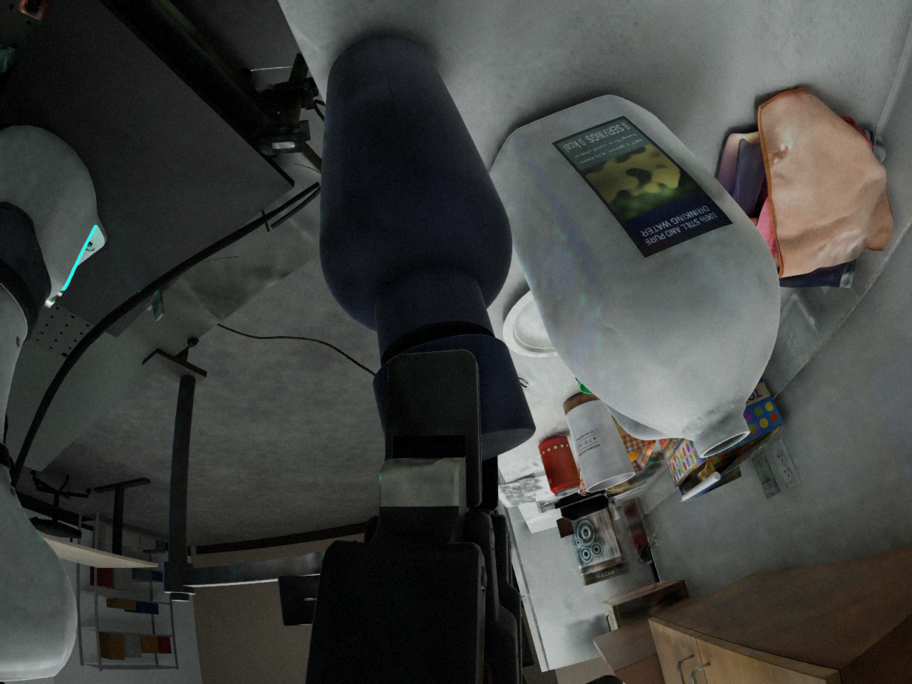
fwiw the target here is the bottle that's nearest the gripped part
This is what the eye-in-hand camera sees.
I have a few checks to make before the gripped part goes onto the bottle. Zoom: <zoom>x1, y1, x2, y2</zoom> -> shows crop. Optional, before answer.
<zoom>350, 210, 600, 460</zoom>
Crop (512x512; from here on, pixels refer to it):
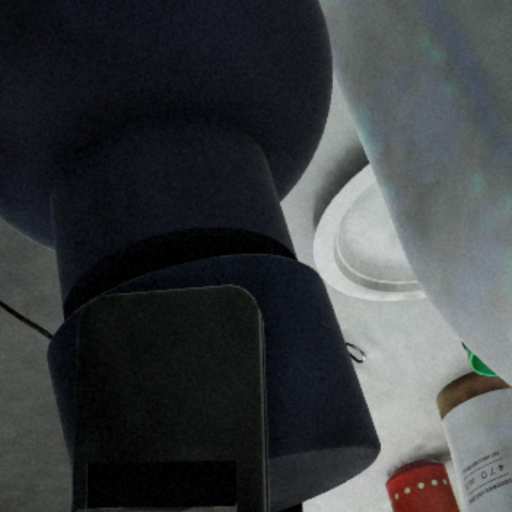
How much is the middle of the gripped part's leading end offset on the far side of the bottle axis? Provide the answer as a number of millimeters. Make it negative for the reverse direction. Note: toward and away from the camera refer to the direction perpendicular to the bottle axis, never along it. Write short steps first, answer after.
Leading end at (186, 324), bottle at (184, 301)
Gap along the axis ≈ 4.1 mm
Pushed straight on, it lands at (181, 300)
Its miss has a component of 1.3 px towards the camera
Scale that way ≈ 3.47 px/mm
Offset = 1.3 / 3.47 = 0.4 mm
=> -0.4
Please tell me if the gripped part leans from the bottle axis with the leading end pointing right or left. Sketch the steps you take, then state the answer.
Leading end at (186, 324)
10 mm back along its center line: (204, 386)
If it were straight, that would be at (199, 383)
The difference has a component of 4.0 px right
At about 7.0 px/mm, that's 4.0 / 7.0 = 0.6 mm
Its rear end leans asin(0.6 / 10) = 3° that way, so its leading end points left
=> left
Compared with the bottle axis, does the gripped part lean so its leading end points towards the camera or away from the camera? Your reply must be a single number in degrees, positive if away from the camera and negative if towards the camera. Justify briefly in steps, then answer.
If it were straight, the gripped part would be seen about 60° from end-on
It's seen about 68° from end-on
Its rear end leans 68 - 60 = 8° away from the camera, so its leading end points towards the camera
=> -8
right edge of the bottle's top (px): (302, 275)
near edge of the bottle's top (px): (168, 231)
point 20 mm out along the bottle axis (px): (210, 420)
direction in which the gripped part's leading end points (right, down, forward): [-0.27, -0.87, 0.42]
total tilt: 8 degrees
